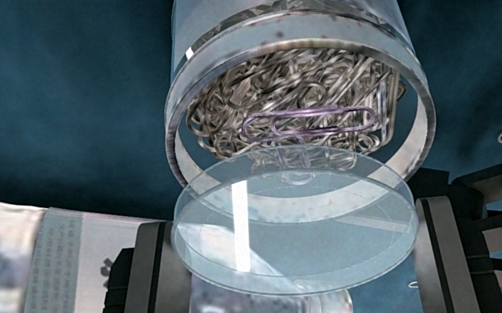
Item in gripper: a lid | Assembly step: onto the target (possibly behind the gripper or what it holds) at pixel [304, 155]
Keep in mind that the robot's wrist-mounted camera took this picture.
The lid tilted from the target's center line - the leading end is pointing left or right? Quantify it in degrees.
Right, 3°
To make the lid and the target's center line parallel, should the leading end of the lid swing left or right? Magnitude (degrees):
Left, 3°
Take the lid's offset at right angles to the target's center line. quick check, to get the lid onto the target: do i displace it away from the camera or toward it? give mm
toward the camera, 24 mm
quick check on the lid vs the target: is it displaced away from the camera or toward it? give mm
away from the camera, 24 mm
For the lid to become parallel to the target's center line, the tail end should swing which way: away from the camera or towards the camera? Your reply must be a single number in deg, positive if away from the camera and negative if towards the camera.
1
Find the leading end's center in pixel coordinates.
(296, 224)
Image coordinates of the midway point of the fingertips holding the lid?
(297, 233)
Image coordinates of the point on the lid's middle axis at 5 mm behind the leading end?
(297, 241)
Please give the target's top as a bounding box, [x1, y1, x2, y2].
[166, 37, 435, 225]
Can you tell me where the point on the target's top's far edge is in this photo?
(311, 225)
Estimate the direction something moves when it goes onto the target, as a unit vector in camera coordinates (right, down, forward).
[-0.13, -0.86, 0.49]
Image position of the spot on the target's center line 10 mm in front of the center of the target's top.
(309, 193)
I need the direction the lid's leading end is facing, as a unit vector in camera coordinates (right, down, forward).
[-0.07, -0.87, 0.50]
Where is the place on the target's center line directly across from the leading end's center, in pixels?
(305, 163)
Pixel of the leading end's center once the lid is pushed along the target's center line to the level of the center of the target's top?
(295, 218)
